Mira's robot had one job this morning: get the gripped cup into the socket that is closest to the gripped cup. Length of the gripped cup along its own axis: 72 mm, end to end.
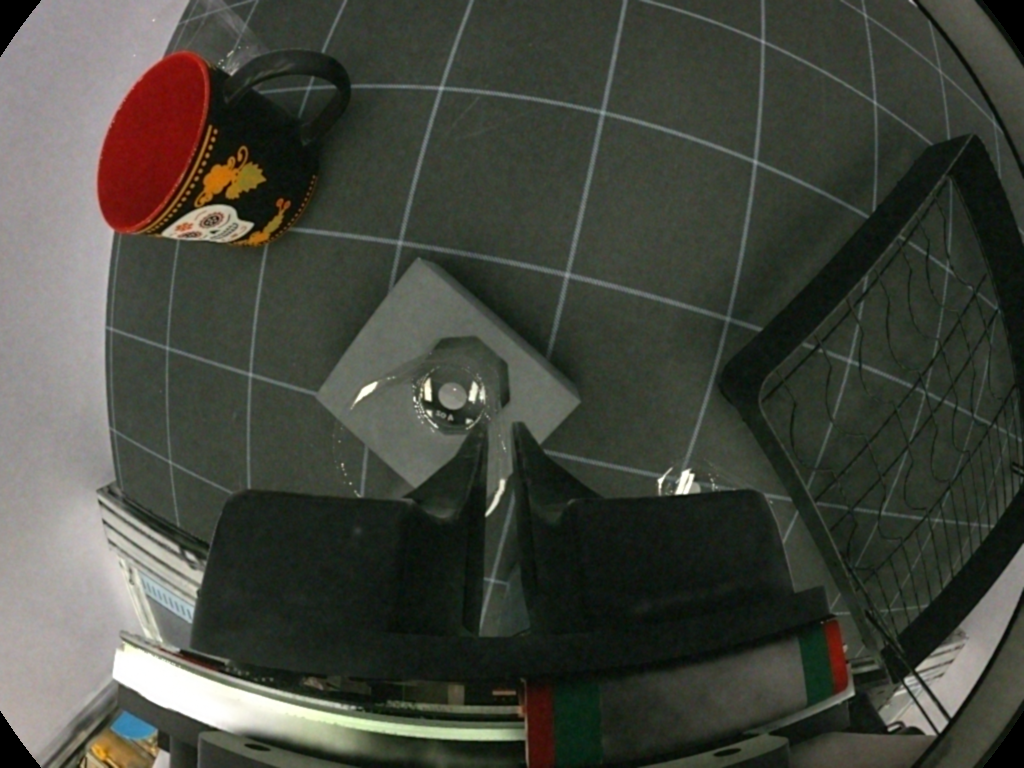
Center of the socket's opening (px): (459, 387)
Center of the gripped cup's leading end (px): (455, 391)
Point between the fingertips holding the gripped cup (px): (499, 417)
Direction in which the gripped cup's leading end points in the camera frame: [0.07, -0.33, 0.94]
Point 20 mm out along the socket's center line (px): (450, 395)
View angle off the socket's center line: 16.5°
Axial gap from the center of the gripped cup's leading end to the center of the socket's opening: 5.9 mm
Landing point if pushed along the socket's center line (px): (457, 389)
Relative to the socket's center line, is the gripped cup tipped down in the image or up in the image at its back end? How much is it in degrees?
Down, 8.4°
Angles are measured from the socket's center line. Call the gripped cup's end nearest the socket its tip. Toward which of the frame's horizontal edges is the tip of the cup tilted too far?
Toward the top edge
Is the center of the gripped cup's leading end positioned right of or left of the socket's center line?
Left
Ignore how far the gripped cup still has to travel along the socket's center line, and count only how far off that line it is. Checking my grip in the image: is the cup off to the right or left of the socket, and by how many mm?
Left, 0.8 mm
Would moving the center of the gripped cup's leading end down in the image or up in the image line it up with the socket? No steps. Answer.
Up
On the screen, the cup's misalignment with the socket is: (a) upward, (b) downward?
(b) downward
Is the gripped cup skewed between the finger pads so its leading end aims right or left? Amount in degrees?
Right, 4.9°
